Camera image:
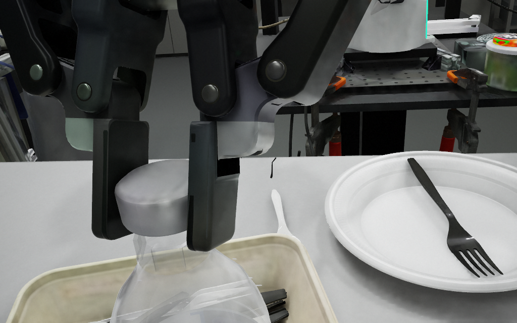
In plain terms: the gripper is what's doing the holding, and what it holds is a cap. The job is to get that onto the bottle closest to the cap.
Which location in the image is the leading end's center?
[168, 211]
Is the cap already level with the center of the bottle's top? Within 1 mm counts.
no
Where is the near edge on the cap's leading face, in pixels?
[173, 236]
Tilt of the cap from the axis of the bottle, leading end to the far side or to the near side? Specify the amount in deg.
near side, 1°
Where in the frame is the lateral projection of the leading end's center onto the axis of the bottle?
[167, 214]
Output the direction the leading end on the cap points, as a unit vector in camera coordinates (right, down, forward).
[0.09, 0.89, 0.44]
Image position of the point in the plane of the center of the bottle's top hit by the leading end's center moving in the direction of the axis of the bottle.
[171, 224]
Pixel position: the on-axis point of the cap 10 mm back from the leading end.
[163, 184]
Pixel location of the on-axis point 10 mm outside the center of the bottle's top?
[164, 201]
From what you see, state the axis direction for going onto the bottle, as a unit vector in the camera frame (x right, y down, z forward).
[0.08, 0.89, 0.45]
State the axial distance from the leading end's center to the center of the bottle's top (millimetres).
5 mm
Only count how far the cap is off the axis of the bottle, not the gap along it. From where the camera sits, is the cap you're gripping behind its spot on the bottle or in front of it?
Behind
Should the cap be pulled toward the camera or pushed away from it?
pulled
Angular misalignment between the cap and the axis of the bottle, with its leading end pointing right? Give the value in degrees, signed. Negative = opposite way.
0
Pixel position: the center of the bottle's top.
[170, 227]
